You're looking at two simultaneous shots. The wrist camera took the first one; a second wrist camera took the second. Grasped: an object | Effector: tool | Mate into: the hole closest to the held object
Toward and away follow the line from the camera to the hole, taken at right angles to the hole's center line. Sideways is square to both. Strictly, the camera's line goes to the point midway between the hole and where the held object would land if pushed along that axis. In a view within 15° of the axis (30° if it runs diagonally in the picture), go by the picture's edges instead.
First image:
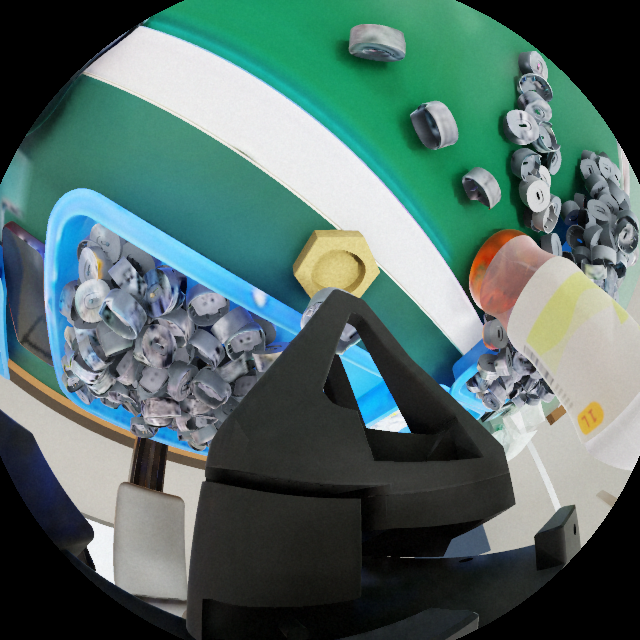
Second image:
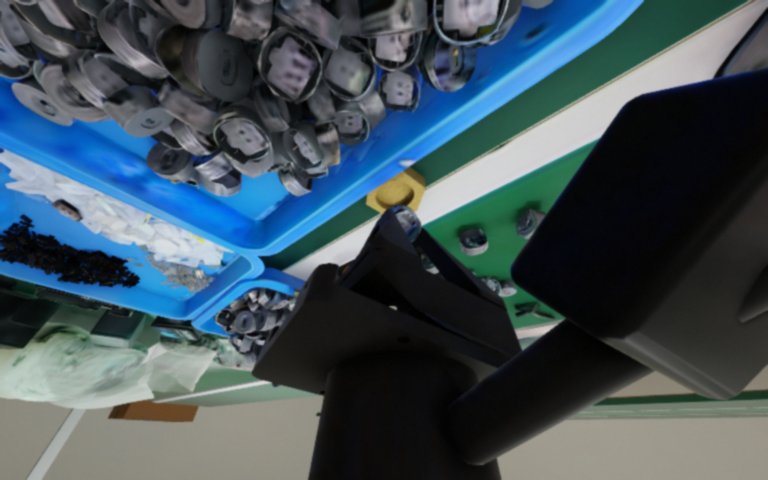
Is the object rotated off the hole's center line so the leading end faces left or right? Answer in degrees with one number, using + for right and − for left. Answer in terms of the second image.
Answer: -10.0

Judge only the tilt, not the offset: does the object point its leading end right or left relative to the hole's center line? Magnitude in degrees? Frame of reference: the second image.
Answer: left, 10.0 degrees

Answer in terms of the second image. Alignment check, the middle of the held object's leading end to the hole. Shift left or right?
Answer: left

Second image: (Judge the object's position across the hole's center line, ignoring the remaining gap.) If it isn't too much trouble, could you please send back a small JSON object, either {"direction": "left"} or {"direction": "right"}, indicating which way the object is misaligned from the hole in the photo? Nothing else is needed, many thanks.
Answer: {"direction": "right"}

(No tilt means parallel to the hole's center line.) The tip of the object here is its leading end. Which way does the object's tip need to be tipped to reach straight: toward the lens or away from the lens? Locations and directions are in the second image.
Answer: Toward the lens, by 21.4°.

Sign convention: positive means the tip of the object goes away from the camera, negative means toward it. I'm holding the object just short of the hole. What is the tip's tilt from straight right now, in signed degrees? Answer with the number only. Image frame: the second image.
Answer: 21.4

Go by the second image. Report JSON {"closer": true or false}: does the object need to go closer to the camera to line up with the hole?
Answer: {"closer": false}

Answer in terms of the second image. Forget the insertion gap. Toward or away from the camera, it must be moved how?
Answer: Away from the camera
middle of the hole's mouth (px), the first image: [339, 273]
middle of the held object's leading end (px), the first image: [337, 313]
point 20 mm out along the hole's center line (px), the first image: [347, 292]
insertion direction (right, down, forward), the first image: [-0.16, -0.64, 0.75]
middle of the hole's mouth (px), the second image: [394, 196]
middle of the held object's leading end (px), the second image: [398, 223]
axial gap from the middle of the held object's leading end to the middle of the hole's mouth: 38.3 mm
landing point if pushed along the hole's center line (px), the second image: [397, 188]
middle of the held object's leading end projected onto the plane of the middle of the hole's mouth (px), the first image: [323, 273]

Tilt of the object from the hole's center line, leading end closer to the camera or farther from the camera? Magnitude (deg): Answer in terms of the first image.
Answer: farther, 14.3 degrees

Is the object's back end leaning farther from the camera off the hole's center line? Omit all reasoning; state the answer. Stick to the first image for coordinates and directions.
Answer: no

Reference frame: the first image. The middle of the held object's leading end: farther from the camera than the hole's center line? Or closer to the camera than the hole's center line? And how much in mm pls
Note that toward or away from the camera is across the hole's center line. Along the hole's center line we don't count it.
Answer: closer, 4.1 mm

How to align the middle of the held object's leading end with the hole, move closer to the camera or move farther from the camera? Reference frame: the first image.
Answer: farther
